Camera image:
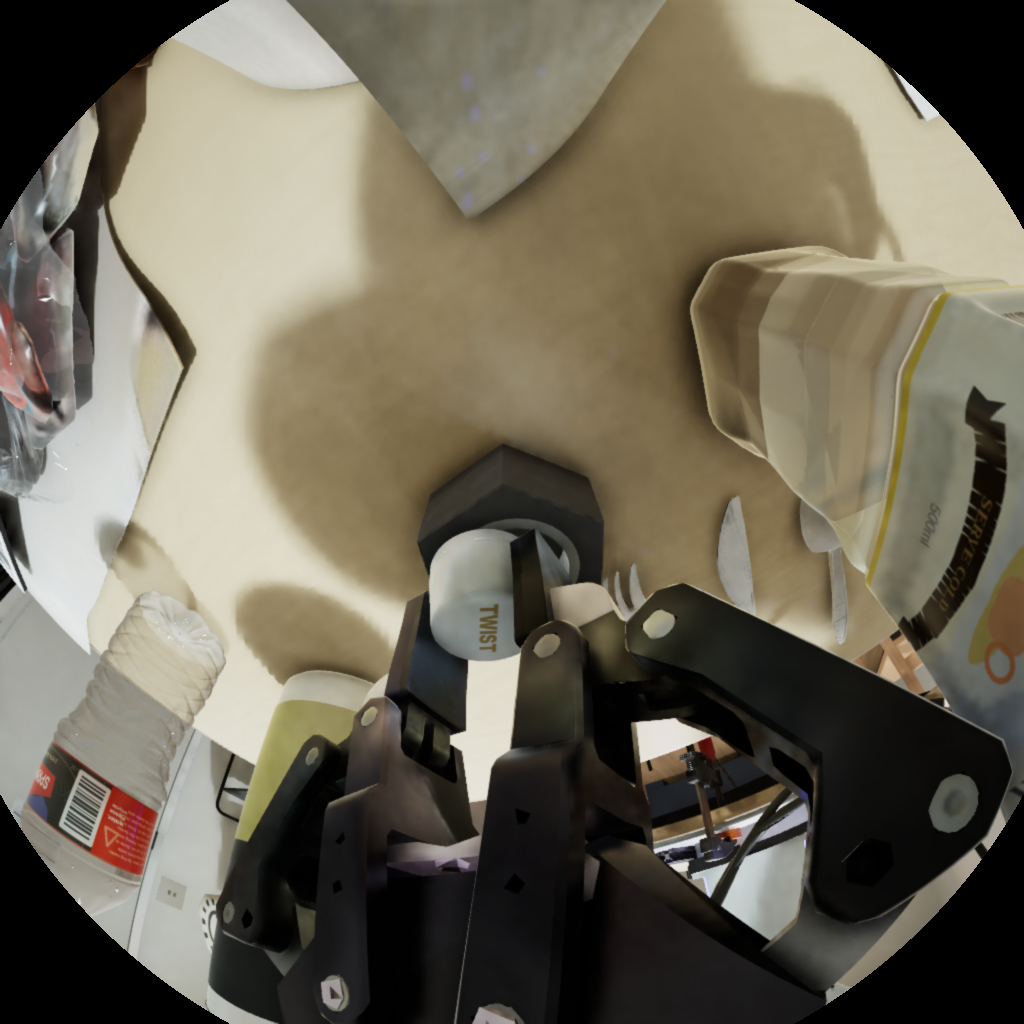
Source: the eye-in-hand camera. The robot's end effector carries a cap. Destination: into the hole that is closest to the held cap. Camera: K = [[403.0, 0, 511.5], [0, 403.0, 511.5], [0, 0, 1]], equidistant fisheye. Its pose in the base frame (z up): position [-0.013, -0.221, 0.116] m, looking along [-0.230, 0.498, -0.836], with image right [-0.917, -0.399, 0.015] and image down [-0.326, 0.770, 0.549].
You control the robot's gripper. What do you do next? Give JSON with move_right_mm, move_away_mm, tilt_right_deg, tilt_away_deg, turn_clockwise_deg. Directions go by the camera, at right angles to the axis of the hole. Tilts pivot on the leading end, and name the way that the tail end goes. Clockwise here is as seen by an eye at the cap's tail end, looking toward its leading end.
{"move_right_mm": 9.3, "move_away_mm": 1.9, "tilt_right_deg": -5, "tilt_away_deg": -1, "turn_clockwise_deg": 0}
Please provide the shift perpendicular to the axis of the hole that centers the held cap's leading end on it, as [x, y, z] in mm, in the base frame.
[-9.3, -1.7, 0.0]
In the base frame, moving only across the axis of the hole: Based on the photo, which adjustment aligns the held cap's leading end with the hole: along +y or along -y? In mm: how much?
-y, 1.7 mm
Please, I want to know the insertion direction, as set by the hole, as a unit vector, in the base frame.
[0.00, 0.00, -1.00]
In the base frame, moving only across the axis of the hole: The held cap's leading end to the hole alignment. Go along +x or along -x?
-x
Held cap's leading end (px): (483, 573)
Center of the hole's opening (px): (515, 573)
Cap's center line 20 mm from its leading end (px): (487, 625)
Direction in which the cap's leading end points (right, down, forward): [-0.10, -0.56, 0.83]
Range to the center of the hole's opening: 12.1 cm
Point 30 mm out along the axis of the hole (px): (517, 655)
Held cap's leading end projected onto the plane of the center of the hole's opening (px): (484, 568)
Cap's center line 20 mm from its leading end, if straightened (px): (480, 625)
